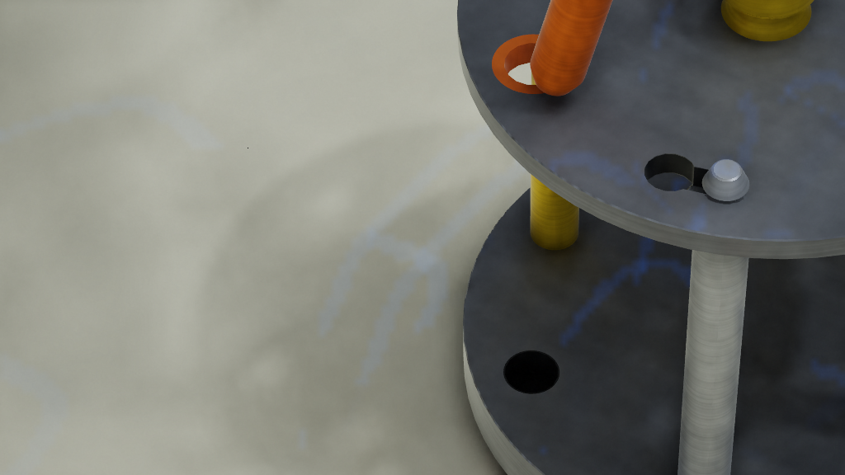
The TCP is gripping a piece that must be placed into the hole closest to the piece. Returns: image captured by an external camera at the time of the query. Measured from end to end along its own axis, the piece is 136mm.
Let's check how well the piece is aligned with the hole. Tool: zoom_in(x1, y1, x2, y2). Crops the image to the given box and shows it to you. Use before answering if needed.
zoom_in(400, 0, 660, 260)
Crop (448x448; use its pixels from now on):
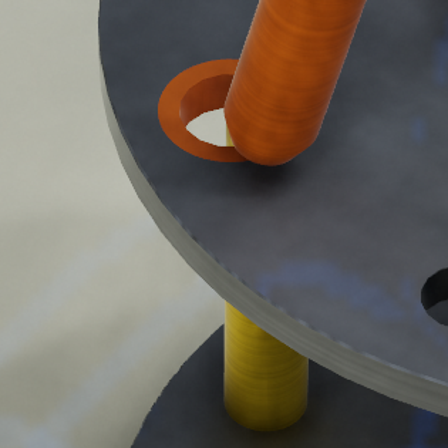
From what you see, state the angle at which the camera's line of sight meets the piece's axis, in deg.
44.0°
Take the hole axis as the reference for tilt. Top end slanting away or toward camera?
toward
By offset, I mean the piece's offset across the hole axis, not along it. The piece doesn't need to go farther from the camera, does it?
Yes, it does.
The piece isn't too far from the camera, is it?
No, it isn't.
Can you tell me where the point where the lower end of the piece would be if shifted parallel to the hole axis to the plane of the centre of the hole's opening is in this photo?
(263, 164)
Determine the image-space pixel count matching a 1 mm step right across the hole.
8.1
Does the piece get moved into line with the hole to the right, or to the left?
left
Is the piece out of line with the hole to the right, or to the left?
right
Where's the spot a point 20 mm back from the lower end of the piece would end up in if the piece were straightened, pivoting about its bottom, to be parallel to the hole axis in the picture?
(265, 21)
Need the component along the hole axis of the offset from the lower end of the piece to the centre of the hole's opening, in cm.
0.45 cm
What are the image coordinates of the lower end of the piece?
(264, 139)
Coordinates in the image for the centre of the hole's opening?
(230, 110)
